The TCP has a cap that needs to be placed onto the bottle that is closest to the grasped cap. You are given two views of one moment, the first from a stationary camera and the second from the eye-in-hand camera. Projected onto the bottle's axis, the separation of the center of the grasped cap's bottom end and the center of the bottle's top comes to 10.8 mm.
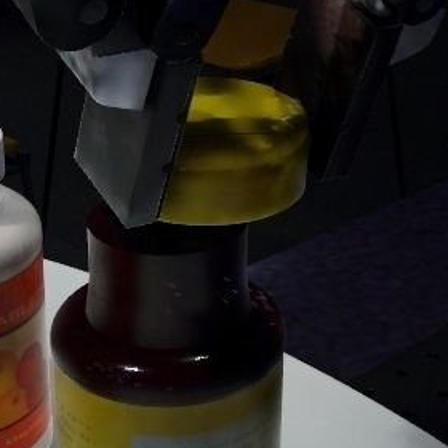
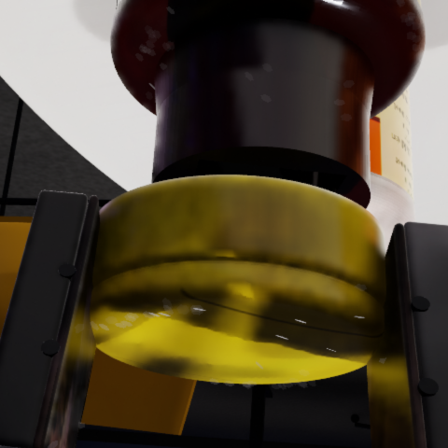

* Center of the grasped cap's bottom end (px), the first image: (204, 180)
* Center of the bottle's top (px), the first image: (167, 219)
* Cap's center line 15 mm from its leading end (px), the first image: (205, 109)
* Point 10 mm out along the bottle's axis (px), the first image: (167, 174)
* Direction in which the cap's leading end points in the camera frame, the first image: [-0.03, 0.91, 0.42]
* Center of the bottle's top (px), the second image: (258, 198)
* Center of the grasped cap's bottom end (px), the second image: (234, 242)
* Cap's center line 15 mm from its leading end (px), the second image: (230, 346)
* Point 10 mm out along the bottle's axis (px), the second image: (256, 259)
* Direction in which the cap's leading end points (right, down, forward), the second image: [0.09, -0.91, 0.41]
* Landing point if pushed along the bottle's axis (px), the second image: (238, 172)
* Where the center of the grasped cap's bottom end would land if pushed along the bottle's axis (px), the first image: (204, 229)
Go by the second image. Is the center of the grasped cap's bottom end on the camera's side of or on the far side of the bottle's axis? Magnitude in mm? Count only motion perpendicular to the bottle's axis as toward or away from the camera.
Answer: Camera's side, 8 mm
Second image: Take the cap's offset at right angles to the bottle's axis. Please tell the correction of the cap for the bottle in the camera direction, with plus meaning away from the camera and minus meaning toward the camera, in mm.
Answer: +8 mm
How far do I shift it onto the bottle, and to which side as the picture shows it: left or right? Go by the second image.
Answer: 3 mm to the right
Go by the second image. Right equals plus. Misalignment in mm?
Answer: -3 mm
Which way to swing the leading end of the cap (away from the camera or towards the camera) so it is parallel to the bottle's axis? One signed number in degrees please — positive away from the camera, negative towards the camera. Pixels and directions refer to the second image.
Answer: -1
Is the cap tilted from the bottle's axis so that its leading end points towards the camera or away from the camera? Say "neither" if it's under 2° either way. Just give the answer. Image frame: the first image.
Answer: neither
